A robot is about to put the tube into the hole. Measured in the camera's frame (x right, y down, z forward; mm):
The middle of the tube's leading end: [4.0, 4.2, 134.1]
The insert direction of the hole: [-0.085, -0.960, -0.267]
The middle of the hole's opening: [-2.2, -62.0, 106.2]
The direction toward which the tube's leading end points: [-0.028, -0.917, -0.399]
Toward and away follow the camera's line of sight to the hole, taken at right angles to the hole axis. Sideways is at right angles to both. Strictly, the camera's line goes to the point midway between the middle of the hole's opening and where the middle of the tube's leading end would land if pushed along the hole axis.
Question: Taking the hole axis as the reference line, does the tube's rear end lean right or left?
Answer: left

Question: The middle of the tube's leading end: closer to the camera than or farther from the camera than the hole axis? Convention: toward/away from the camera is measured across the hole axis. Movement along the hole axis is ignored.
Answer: farther

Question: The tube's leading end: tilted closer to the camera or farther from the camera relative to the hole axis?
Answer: closer
